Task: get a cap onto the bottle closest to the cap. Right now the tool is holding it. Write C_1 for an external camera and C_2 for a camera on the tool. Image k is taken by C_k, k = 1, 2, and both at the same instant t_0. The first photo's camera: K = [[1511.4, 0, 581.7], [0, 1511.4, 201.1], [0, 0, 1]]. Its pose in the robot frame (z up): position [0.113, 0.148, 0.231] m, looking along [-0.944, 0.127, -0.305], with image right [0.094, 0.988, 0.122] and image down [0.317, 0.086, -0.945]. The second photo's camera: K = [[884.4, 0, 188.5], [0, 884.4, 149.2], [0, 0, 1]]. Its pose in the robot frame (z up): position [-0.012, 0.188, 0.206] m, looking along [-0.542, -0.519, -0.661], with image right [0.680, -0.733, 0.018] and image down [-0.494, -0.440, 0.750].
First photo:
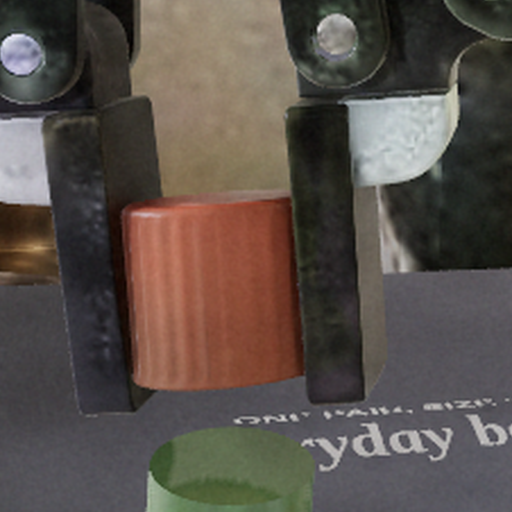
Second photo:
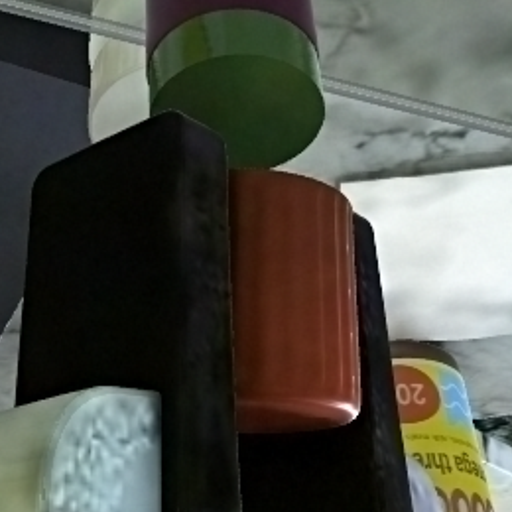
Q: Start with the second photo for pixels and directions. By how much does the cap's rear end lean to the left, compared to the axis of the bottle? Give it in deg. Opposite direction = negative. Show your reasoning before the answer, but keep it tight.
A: Leading end at (240, 211)
20 mm back along its center line: (238, 399)
If it were straight, that would be at (252, 380)
The difference has a component of 16.3 px to the left
At about 10.38 px/mm, that's 16.3 / 10.38 = 1.6 mm
Its rear end leans asin(1.6 / 20) = 5° that way, so its leading end points to the right
Answer: 5

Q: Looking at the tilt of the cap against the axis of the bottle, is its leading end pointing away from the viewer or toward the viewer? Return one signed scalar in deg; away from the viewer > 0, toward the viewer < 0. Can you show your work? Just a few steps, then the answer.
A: If it were straight, the cap would be seen about 53° from end-on
It's seen about 68° from end-on
Its rear end leans 68 - 53 = 15° away from the viewer, so its leading end points toward the viewer
Answer: -15

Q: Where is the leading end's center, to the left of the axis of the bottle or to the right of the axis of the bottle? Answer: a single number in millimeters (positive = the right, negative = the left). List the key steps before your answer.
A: Leading end at (240, 211), bottle at (236, 119)
Gap along the axis ≈ 12.3 mm
Pushed straight on, it lands at (234, 128)
Its miss has a component of 2.7 px to the left
Scale that way ≈ 8.54 px/mm
Offset = 2.7 / 8.54 = 0.3 mm
Answer: -0.3

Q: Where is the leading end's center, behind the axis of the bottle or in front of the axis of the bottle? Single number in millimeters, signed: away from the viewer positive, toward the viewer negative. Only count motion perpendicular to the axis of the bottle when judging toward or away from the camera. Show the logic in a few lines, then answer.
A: The second photo: leading end at (240, 211), bottle at (236, 119)
The first photo: leading end at (232, 371), bottle at (233, 463)
Let g be the gap along the axis, d the offset away from the second photo's camera, and s the offset to the right in the second photo
s ≈ -0.3 mm
In the second photo it looks 10.0 mm out along the axis: 0.73 g + 0.68 d = 10.0
In the first photo it looks -0.8 mm across the axis (right is positive): -0.68 d - 0.74 s = -0.8
Solving: g = 12.3 mm, d = 1.5 mm
Answer: 1.5
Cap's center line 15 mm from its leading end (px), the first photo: (223, 252)
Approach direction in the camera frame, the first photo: [-0.12, 0.94, 0.30]
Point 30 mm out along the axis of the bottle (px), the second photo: (254, 350)
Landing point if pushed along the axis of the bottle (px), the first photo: (227, 458)

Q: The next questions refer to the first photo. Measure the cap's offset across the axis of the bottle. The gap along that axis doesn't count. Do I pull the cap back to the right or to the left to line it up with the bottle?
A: right

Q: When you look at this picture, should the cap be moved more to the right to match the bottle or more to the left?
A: right

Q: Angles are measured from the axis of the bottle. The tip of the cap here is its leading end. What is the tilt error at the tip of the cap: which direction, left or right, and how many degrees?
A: Right, 7°
